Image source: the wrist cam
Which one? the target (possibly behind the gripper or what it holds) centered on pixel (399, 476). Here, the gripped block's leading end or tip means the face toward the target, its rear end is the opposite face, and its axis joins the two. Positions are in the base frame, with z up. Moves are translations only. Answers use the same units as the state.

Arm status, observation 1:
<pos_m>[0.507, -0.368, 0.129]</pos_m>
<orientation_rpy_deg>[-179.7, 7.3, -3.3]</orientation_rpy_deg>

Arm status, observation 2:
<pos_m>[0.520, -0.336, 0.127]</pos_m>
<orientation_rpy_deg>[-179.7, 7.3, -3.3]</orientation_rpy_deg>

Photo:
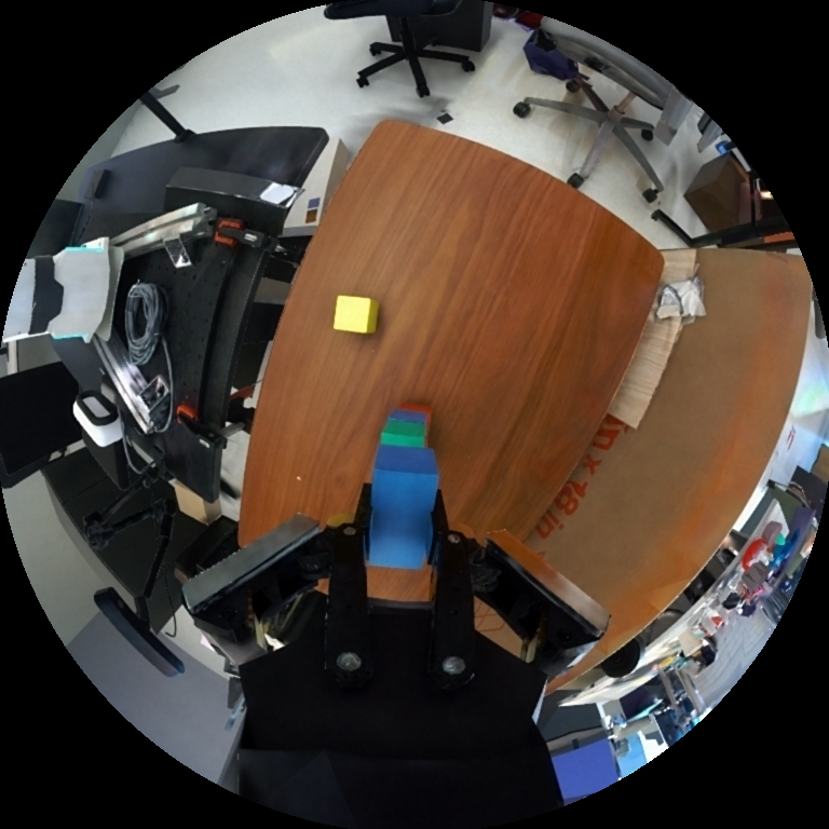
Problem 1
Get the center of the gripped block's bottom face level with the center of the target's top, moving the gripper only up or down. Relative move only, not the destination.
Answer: [0.000, 0.000, -0.032]

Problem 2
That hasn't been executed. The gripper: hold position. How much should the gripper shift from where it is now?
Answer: [0.000, 0.000, 0.000]

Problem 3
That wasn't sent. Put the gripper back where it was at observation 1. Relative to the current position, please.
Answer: [-0.013, -0.032, 0.002]
